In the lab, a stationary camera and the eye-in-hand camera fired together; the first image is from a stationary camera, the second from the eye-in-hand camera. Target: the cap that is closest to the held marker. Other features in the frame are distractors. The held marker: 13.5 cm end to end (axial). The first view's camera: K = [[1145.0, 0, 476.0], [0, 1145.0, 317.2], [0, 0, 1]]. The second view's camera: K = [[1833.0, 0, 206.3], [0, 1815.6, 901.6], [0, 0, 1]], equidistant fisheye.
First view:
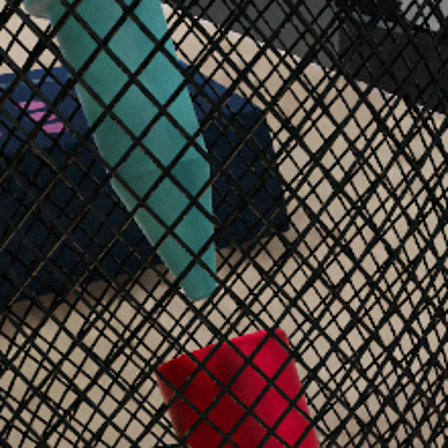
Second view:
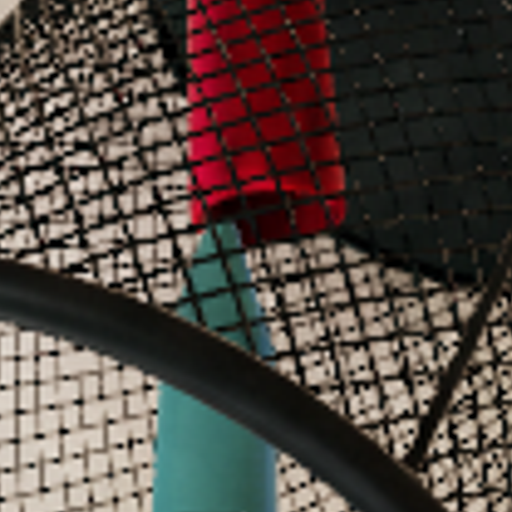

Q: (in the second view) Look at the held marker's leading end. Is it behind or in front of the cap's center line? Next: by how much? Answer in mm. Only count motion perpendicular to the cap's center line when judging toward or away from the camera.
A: In front, 9.8 mm

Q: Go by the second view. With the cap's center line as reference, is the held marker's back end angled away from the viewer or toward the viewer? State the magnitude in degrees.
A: Toward, 8 degrees

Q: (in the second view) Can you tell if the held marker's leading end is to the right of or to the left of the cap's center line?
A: Left

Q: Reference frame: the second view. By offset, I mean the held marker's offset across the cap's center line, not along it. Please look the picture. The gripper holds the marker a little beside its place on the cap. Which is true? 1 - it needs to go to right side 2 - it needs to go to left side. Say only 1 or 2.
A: 1

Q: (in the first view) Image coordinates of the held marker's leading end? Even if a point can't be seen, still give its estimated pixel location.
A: (204, 299)

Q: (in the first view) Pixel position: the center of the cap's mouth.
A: (219, 348)

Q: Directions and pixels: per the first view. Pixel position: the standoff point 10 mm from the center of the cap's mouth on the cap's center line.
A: (193, 271)

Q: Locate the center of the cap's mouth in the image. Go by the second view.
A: (268, 217)

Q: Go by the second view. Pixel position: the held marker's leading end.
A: (220, 224)

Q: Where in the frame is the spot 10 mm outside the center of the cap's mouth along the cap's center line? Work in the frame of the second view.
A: (273, 303)

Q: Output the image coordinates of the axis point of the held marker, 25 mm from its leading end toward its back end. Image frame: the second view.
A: (216, 445)

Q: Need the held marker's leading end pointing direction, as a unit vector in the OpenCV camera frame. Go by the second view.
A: [0.02, -0.98, 0.19]

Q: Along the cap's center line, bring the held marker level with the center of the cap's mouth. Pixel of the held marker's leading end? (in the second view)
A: (218, 182)

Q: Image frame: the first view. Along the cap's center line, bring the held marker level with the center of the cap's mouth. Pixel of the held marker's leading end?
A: (218, 339)

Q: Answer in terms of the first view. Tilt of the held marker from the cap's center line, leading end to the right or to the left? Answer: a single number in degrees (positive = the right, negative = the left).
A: +1
